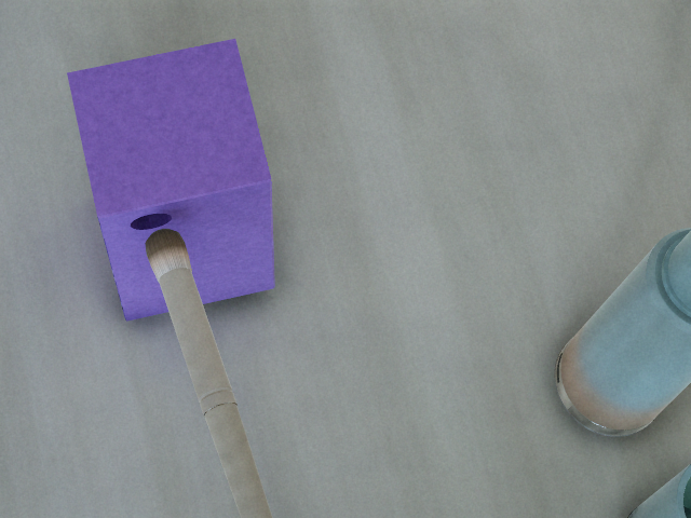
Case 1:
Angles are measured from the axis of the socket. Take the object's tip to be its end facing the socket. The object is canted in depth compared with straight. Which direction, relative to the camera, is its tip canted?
Away from the camera
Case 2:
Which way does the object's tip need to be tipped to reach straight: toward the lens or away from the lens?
Toward the lens, by 2.8°.
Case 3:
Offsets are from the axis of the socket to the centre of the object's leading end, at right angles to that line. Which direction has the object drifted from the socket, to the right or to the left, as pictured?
It has drifted to the right.
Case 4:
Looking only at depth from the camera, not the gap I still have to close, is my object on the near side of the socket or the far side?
It's on the near side.
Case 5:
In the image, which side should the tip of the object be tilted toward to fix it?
Right
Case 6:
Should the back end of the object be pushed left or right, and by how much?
Left, 5.3°
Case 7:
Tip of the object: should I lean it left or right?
Right.
